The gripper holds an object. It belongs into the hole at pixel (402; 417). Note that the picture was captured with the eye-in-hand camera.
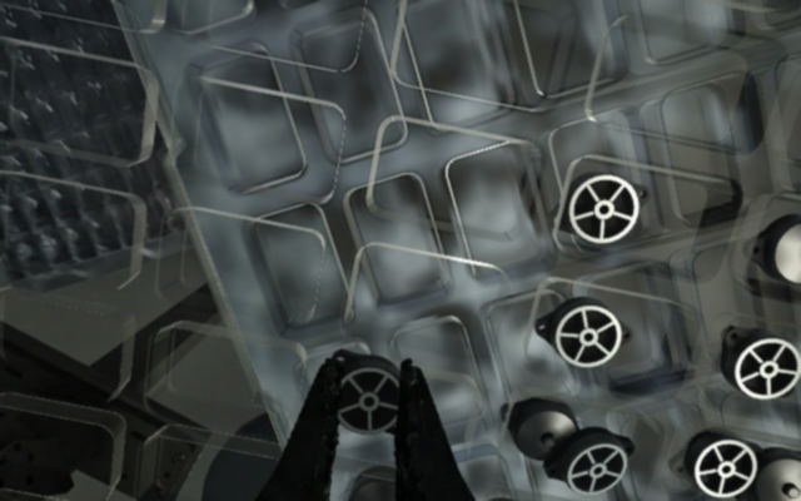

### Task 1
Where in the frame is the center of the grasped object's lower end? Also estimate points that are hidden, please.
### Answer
(368, 390)
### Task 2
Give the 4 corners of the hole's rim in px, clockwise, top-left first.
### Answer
(335, 359), (487, 388), (466, 474), (319, 446)
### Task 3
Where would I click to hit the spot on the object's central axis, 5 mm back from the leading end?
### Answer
(368, 398)
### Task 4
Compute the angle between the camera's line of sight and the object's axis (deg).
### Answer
25°
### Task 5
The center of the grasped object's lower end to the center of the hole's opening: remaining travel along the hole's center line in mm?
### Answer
8.7 mm
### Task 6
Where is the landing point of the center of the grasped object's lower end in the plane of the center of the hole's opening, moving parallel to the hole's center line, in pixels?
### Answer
(371, 375)
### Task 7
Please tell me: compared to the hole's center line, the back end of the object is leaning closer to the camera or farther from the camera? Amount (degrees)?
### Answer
closer, 2°
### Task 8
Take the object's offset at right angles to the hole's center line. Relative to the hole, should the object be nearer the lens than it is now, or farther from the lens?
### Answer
Farther
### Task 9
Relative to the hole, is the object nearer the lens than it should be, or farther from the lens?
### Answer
Nearer
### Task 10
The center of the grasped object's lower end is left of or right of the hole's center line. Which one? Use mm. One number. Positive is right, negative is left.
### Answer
-9.7
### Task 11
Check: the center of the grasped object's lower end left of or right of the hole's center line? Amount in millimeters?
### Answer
left, 9.7 mm
